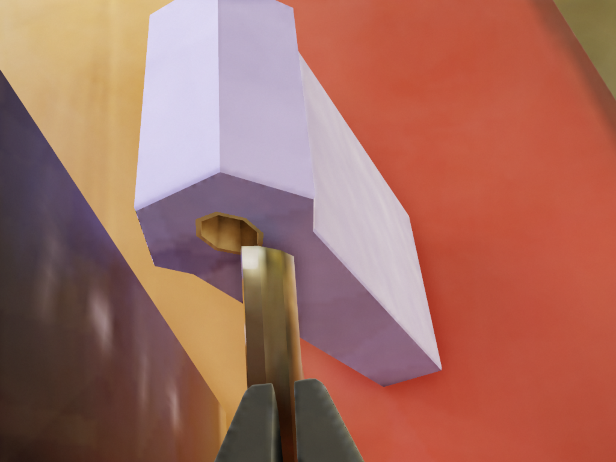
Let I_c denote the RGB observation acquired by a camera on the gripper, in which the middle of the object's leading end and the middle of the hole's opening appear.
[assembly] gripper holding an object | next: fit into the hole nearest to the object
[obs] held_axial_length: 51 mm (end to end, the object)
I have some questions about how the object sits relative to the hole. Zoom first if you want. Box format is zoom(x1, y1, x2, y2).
zoom(130, 180, 410, 460)
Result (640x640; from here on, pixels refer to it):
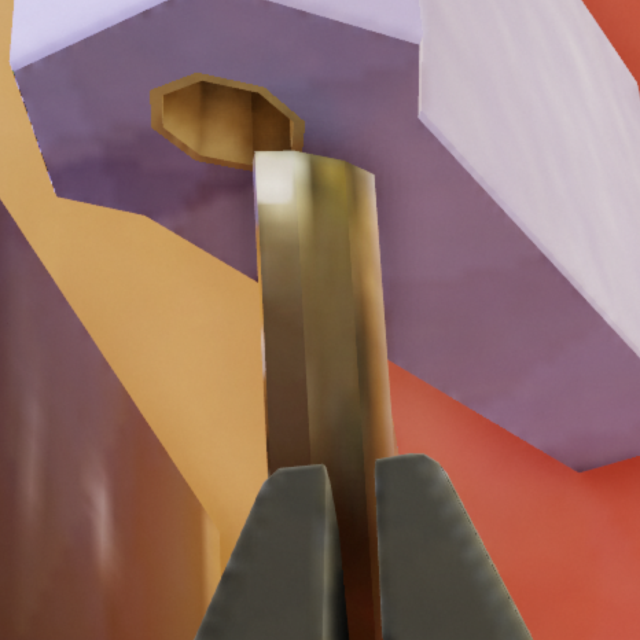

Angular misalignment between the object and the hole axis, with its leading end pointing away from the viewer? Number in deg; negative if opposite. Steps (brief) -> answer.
If it were straight, the object would be seen about 56° from end-on
It's seen about 75° from end-on
Its tail end leans 75 - 56 = 19° away from the viewer, so its leading end points toward the viewer
So: -19
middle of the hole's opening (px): (228, 124)
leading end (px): (312, 159)
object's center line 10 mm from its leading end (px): (322, 318)
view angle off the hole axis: 55 degrees
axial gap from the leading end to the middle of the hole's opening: 2.9 mm
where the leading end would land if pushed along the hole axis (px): (310, 120)
